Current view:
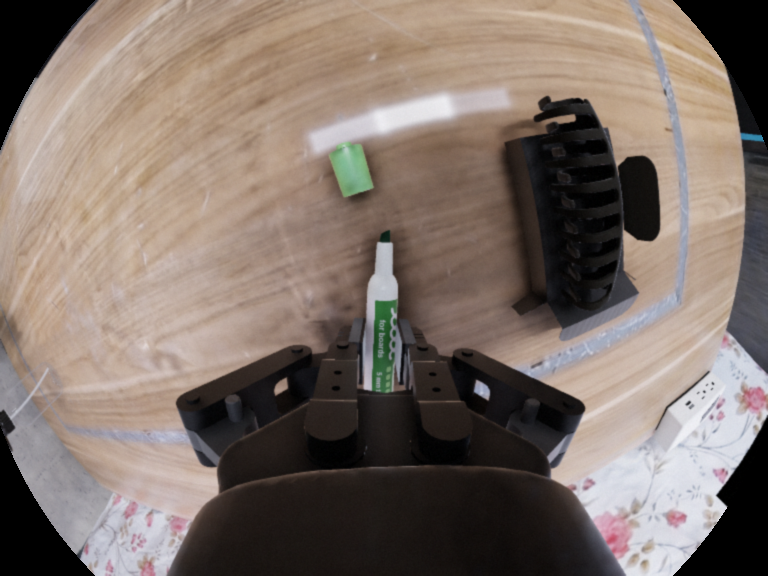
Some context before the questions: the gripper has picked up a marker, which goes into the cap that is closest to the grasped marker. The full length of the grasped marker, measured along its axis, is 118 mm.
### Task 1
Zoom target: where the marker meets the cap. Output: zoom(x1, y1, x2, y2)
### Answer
zoom(290, 150, 460, 320)
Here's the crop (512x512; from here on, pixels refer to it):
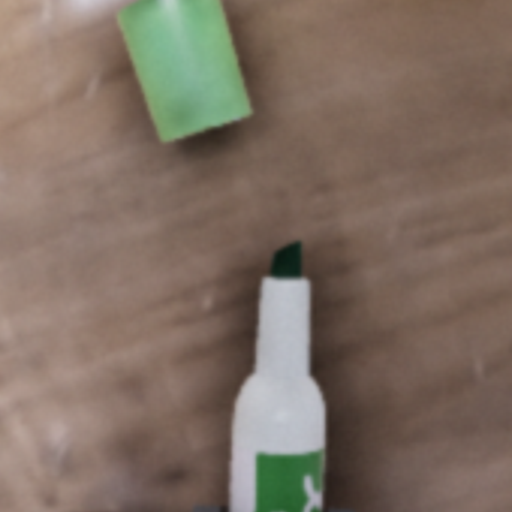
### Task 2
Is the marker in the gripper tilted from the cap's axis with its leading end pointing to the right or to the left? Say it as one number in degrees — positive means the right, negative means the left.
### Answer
+19.5
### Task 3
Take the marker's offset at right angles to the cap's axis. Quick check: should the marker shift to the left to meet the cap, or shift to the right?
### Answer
It should shift to the left.
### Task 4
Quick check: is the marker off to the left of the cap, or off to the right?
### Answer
It's off to the right.
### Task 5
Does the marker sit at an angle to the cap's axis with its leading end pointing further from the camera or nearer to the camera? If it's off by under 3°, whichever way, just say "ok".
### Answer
Further
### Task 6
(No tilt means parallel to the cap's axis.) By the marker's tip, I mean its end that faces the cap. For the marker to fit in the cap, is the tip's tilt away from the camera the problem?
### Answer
Yes
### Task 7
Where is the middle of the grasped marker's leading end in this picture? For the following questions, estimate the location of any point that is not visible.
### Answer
(292, 240)
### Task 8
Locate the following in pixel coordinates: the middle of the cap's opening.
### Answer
(206, 128)
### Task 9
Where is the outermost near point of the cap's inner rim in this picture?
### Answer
(206, 128)
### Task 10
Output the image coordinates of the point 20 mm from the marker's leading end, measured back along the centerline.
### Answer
(287, 357)
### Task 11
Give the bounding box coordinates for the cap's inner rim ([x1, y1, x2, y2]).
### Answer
[179, 120, 234, 137]
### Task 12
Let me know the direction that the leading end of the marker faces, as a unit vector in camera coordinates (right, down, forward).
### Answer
[0.04, -0.97, -0.23]
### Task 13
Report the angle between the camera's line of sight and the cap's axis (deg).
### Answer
89.4
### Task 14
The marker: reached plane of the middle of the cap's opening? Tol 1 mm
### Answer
No
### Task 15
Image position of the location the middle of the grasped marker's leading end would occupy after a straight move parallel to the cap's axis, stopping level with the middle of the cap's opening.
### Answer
(253, 114)
